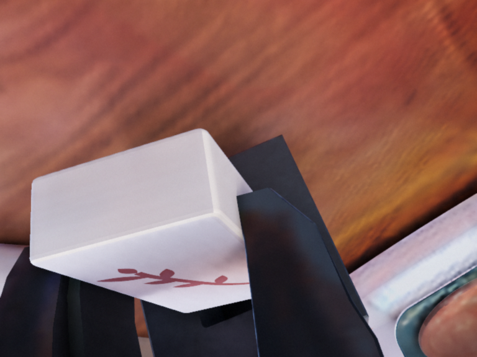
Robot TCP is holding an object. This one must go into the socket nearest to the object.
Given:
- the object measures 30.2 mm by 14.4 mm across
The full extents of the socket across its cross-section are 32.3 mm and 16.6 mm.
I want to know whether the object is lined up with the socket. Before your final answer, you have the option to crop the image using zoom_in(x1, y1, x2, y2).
zoom_in(50, 77, 330, 357)
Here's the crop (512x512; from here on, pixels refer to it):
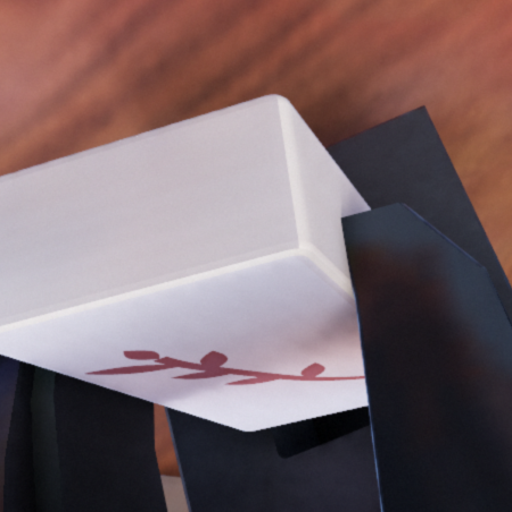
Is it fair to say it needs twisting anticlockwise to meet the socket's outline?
Yes
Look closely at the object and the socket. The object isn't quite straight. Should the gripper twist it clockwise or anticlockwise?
anticlockwise
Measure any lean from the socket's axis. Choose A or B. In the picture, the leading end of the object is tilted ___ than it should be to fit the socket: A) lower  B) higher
B
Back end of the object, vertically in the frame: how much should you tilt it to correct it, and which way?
4°, up
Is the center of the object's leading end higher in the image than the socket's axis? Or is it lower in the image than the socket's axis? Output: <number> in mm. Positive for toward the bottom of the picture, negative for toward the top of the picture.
1
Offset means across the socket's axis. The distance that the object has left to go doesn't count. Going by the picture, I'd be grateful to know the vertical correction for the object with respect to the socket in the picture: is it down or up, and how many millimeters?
Up, 1 mm
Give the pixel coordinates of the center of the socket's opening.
[363, 368]
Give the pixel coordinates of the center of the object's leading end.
[339, 360]
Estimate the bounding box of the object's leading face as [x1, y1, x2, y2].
[235, 286, 454, 434]
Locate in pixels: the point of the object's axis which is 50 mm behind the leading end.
[176, 253]
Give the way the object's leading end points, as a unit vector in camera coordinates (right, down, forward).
[0.29, 0.37, 0.88]
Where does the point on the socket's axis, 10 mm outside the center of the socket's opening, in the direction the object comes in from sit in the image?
[349, 349]
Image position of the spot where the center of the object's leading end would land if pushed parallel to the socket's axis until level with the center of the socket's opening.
[354, 377]
